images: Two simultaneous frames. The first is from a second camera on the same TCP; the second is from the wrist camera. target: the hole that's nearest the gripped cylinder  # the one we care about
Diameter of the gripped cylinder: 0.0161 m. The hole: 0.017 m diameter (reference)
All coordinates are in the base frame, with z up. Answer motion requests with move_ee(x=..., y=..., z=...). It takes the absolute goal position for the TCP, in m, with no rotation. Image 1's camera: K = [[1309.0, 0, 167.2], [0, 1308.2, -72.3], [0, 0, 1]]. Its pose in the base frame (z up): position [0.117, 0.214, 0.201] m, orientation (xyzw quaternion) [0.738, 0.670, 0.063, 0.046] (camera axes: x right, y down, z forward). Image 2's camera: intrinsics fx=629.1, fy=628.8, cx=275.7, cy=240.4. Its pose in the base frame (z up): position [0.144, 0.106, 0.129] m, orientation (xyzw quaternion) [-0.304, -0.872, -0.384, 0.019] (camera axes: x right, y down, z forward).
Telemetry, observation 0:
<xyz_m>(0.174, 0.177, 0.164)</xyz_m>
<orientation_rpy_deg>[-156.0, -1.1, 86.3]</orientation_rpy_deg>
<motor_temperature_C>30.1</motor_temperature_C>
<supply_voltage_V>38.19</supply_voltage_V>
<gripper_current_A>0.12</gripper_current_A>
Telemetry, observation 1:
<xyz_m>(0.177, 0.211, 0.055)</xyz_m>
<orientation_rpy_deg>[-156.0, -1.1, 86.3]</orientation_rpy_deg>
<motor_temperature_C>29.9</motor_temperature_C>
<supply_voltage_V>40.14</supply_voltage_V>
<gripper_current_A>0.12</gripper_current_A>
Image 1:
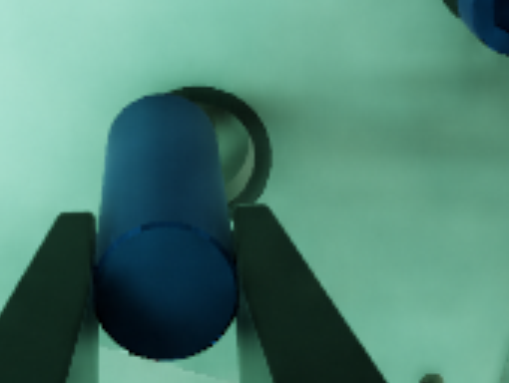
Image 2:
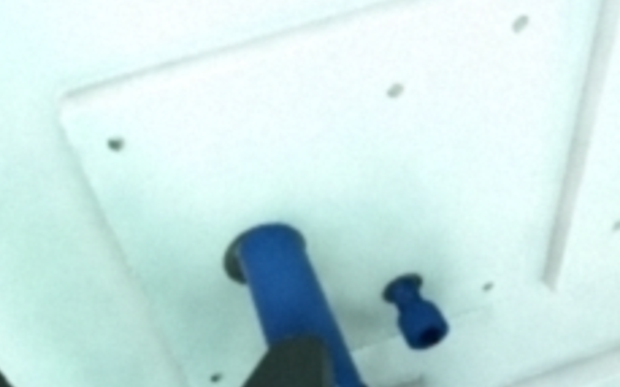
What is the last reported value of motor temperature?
29.9 C
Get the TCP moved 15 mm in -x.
move_ee(x=0.162, y=0.211, z=0.055)
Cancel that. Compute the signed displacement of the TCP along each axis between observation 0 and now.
(0.003, 0.034, -0.109)
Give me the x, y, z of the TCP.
(0.177, 0.211, 0.055)
